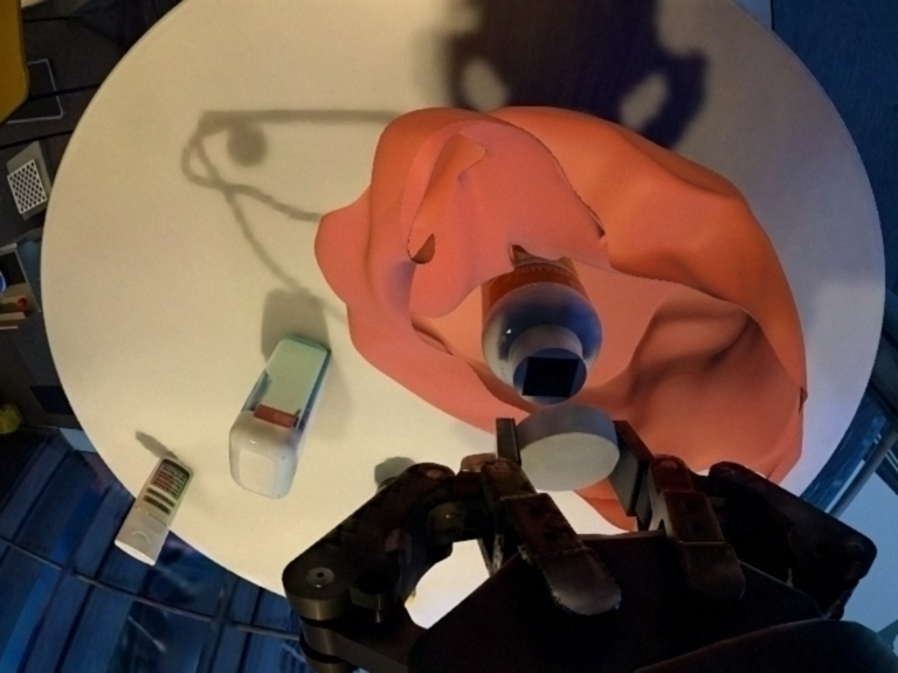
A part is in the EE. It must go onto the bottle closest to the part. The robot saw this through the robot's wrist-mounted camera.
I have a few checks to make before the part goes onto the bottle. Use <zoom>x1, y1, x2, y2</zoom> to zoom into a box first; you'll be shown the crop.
<zoom>460, 310, 680, 530</zoom>
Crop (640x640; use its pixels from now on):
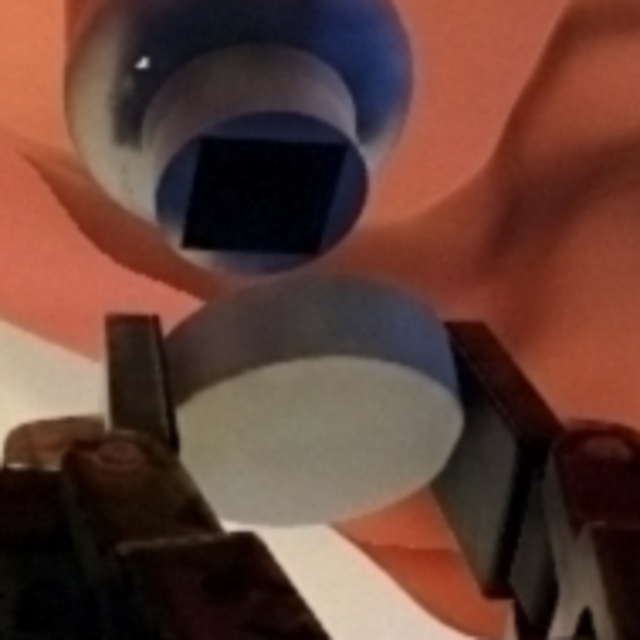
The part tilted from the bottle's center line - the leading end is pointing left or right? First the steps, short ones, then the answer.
Leading end at (300, 373)
10 mm back along its center line: (307, 437)
If it were straight, that would be at (311, 433)
The difference has a component of 5.0 px left
At about 8.02 px/mm, that's 5.0 / 8.02 = 0.6 mm
Its rear end leans asin(0.6 / 10) = 3° that way, so its leading end points right
=> right
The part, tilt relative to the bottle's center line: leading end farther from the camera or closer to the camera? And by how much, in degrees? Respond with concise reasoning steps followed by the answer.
If it were straight, the part would be seen about 50° from end-on
It's seen about 54° from end-on
Its rear end leans 54 - 50 = 4° farther from the camera, so its leading end points closer to the camera
=> closer, 4°
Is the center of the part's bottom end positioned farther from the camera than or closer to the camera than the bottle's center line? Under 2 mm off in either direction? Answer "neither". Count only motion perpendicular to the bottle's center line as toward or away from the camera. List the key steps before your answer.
Leading end at (300, 373), bottle at (262, 198)
Gap along the axis ≈ 27.7 mm
Pushed straight on, it lands at (271, 230)
Its miss has a component of 33.4 px farther from the camera
Scale that way ≈ 5.11 px/mm
Offset = 33.4 / 5.11 = 6.5 mm
=> farther
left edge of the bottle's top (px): (156, 222)
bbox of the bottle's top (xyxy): [154, 111, 369, 276]
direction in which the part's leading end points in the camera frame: [0.08, -0.65, 0.76]
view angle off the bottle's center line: 42°
